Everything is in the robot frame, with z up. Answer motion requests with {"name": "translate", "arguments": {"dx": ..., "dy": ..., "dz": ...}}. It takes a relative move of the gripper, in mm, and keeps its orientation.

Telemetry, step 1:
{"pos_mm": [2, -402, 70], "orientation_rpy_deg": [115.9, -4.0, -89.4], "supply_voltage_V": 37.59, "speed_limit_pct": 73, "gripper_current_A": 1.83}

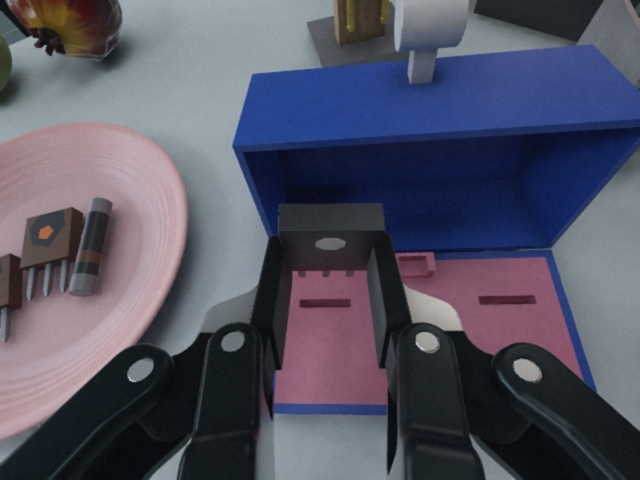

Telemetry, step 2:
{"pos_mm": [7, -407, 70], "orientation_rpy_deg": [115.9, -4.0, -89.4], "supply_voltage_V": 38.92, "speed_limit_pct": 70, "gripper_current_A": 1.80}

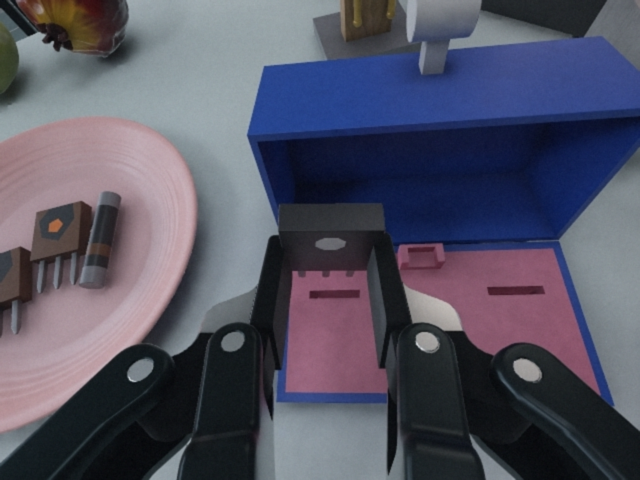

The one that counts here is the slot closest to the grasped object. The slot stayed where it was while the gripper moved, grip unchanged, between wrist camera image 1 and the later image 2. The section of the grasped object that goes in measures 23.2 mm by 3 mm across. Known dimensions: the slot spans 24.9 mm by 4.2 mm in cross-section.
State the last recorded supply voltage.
38.92 V

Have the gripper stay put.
{"name": "translate", "arguments": {"dx": 0, "dy": 0, "dz": 0}}

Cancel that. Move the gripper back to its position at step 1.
{"name": "translate", "arguments": {"dx": -5, "dy": 5, "dz": 0}}
